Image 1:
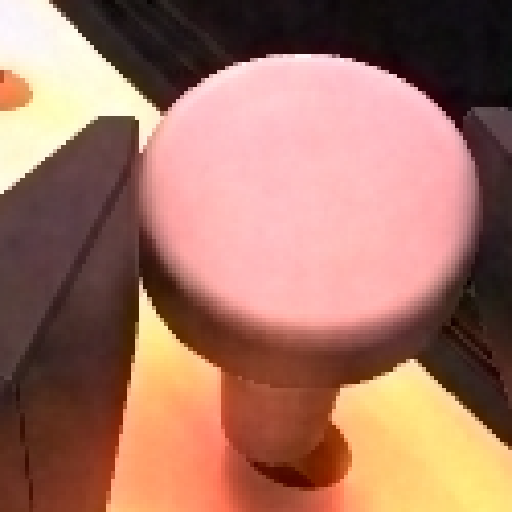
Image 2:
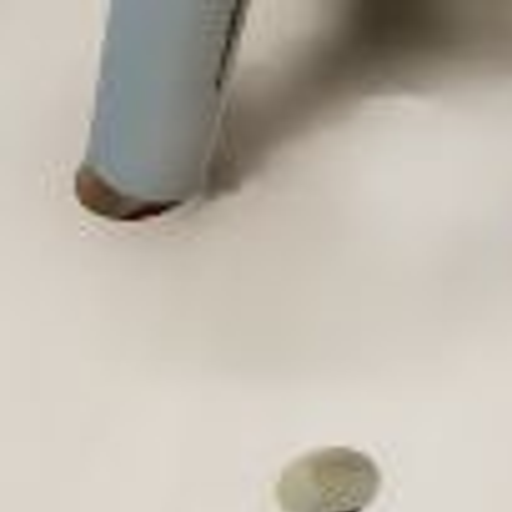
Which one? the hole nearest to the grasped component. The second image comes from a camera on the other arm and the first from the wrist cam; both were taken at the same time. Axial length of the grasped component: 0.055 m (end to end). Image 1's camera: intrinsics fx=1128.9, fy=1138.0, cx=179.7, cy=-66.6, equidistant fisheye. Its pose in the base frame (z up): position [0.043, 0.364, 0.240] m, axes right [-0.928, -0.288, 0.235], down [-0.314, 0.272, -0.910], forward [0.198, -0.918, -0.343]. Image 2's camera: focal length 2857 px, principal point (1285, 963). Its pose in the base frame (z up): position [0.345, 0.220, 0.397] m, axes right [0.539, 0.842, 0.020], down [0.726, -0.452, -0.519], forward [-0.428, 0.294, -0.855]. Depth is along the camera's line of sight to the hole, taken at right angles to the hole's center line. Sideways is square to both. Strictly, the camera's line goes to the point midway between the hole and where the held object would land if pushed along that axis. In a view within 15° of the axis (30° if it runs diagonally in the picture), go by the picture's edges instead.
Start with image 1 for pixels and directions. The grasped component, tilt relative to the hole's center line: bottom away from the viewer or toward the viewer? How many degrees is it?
Away, 26°
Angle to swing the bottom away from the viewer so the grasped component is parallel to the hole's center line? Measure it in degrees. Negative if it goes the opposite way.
-26
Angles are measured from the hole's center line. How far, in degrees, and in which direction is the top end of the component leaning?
4° to the left
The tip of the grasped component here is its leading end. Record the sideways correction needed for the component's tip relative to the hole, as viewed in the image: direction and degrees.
Left, 4°
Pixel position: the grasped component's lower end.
(274, 416)
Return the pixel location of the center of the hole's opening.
(295, 445)
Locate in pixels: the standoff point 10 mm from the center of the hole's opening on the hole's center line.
(317, 393)
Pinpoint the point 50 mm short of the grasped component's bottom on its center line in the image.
(307, 211)
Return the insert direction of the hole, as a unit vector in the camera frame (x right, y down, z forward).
[-0.23, 0.91, 0.34]
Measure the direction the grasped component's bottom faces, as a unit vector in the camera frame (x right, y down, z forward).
[0.00, 0.73, 0.68]
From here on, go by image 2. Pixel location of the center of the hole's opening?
(137, 176)
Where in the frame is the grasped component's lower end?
(146, 166)
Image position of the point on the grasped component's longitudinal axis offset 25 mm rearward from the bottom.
(178, 4)
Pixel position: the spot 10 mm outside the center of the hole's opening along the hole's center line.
(112, 116)
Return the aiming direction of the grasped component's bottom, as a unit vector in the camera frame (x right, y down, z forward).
[-0.43, 0.59, 0.68]
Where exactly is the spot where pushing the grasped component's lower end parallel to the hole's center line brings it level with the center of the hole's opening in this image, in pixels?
(157, 193)
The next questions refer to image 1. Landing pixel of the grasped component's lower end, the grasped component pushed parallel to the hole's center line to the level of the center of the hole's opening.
(264, 439)
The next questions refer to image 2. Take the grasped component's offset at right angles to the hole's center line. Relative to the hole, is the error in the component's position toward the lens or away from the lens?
Toward the lens
